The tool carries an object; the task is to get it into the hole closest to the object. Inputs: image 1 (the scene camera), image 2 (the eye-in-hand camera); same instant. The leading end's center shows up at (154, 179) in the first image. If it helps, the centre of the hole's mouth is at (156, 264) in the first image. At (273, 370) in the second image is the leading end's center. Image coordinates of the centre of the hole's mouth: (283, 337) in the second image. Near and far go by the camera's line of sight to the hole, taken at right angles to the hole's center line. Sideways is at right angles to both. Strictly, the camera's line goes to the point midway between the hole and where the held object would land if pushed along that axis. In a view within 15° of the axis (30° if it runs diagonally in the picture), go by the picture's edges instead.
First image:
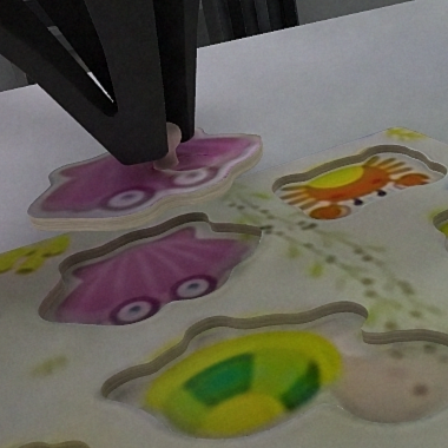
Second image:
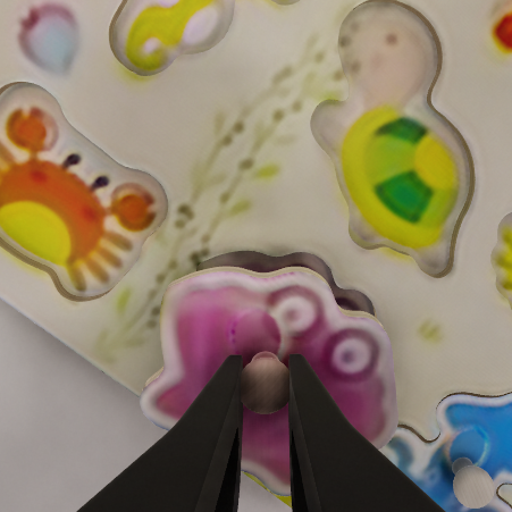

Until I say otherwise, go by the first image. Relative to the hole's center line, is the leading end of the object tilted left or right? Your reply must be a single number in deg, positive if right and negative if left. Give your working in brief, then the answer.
Leading end at (154, 179)
10 mm back along its center line: (145, 147)
If it were straight, that would be at (145, 147)
The difference has a component of 0.1 px left
At about 3.78 px/mm, that's 0.1 / 3.78 = 0.0 mm
Its rear end leans asin(0.0 / 10) = 0° that way
Final answer: 0
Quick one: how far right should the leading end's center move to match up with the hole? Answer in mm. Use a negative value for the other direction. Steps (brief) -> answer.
Leading end at (154, 179), hole at (156, 264)
Gap along the axis ≈ 27.1 mm
Pushed straight in, it lands at (177, 260)
Its miss has a component of 21.5 px right
Scale that way ≈ 3.48 px/mm
Offset = 21.5 / 3.48 = 6.2 mm
Final answer: -6.2
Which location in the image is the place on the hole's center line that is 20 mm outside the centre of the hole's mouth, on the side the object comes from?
(138, 206)
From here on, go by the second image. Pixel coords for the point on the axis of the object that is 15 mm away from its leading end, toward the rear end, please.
(275, 408)
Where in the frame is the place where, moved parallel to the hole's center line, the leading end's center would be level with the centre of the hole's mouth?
(271, 321)
